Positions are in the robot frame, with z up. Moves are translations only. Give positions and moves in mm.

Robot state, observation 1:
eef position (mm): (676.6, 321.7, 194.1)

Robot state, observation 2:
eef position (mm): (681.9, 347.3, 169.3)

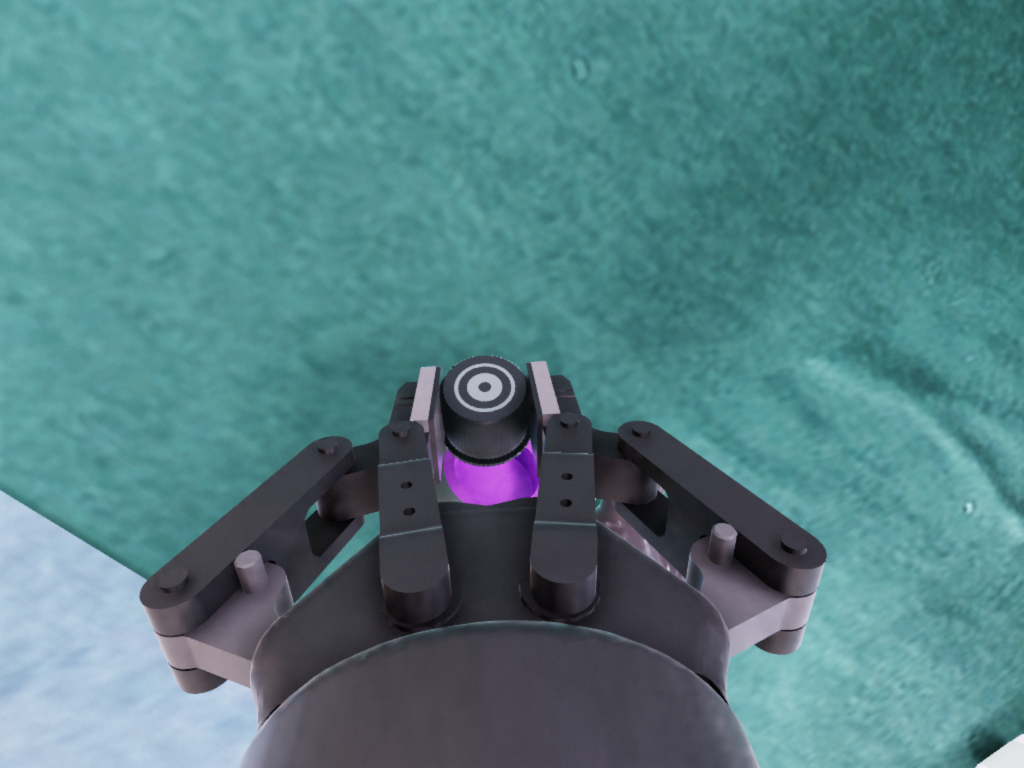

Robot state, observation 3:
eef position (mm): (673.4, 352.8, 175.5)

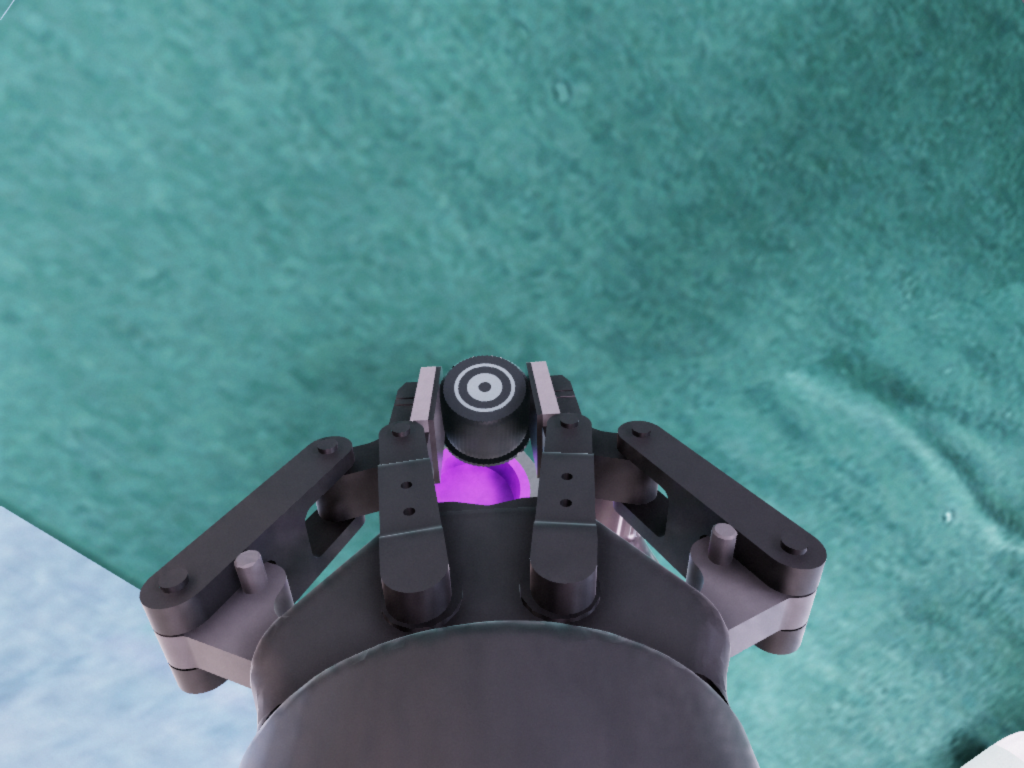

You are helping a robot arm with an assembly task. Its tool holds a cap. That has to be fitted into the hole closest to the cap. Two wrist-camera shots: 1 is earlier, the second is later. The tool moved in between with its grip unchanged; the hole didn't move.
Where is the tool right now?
(673.4, 352.8, 175.5)
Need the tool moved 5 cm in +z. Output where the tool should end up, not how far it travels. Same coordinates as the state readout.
(673.4, 352.8, 225.5)
